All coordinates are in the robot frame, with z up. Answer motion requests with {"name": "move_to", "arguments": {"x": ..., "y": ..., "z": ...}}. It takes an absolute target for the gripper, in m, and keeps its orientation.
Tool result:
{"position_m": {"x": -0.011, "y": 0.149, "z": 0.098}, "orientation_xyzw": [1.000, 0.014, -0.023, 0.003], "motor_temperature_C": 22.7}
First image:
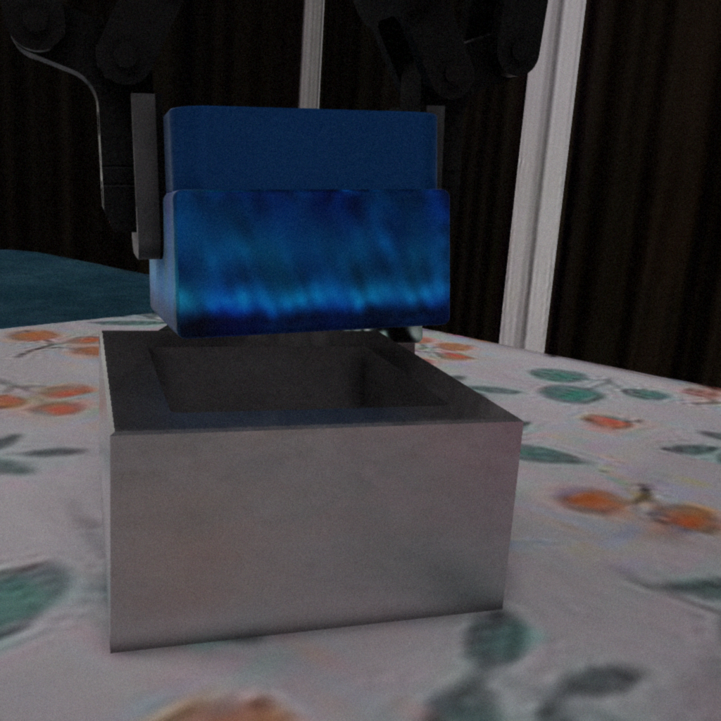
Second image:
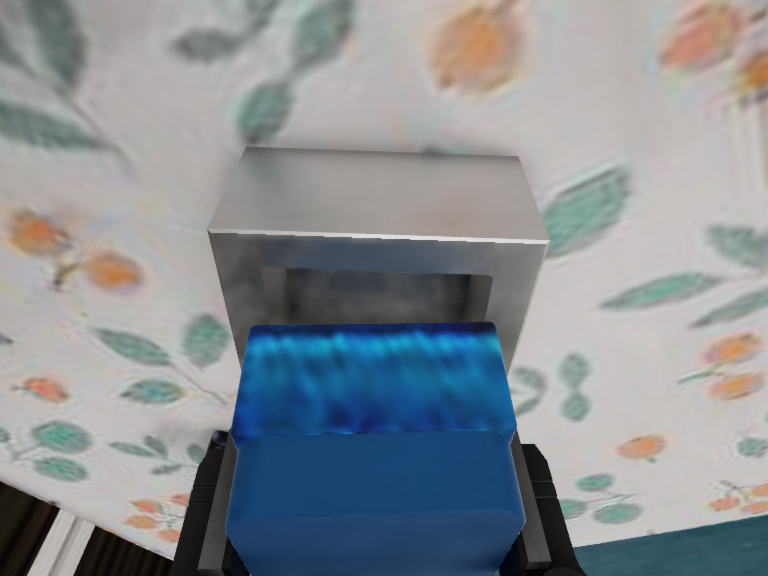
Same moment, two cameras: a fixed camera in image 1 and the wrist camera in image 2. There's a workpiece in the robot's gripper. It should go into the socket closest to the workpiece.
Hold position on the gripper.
{"name": "move_to", "arguments": {"x": -0.011, "y": 0.149, "z": 0.098}}
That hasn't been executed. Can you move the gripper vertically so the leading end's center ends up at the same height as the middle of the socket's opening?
{"name": "move_to", "arguments": {"x": -0.011, "y": 0.149, "z": 0.083}}
